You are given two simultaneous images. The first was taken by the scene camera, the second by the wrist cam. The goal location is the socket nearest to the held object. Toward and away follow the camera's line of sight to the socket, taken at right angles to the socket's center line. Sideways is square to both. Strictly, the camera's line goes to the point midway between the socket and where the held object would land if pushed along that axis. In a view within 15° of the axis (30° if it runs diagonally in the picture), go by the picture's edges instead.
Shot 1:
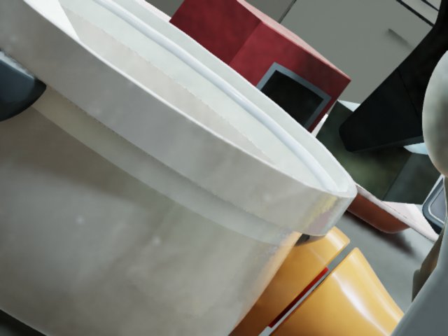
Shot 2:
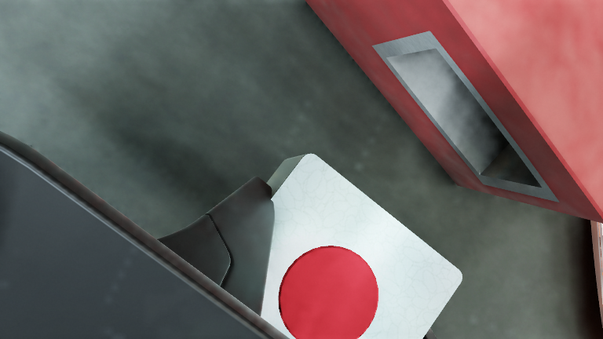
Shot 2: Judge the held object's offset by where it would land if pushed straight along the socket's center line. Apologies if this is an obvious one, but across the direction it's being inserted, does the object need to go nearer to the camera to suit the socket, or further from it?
further

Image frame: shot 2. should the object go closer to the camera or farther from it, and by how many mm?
farther from the camera, 11.1 mm

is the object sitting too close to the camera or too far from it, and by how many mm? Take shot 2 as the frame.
too close to the camera, 11.1 mm

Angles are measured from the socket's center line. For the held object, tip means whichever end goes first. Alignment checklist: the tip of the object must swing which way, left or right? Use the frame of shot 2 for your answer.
right
